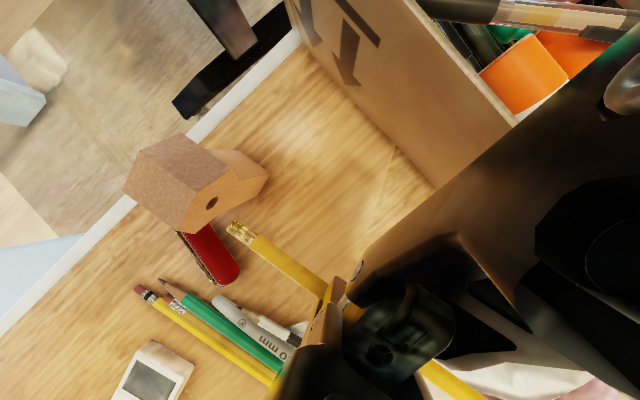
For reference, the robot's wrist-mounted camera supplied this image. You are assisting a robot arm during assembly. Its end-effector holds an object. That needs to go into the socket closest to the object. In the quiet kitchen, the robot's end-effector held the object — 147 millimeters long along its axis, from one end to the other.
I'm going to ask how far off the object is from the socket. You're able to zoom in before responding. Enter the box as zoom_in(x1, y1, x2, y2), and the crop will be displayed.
zoom_in(160, 140, 300, 280)
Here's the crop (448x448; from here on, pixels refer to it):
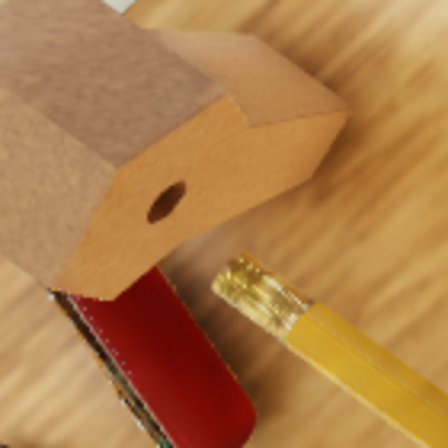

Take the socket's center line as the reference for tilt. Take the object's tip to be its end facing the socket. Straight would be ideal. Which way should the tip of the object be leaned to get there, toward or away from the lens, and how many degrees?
Toward the lens, 7.9°

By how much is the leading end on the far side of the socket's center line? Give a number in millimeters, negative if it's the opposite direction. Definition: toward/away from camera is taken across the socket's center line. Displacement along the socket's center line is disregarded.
-6
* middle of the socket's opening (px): [167, 202]
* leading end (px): [230, 271]
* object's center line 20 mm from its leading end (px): [339, 350]
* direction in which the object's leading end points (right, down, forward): [-0.82, -0.55, 0.15]

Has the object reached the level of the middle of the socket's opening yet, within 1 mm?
no
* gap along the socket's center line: 16 mm
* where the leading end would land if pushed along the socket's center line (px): [142, 206]
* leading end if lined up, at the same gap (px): [250, 263]
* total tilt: 7.9°
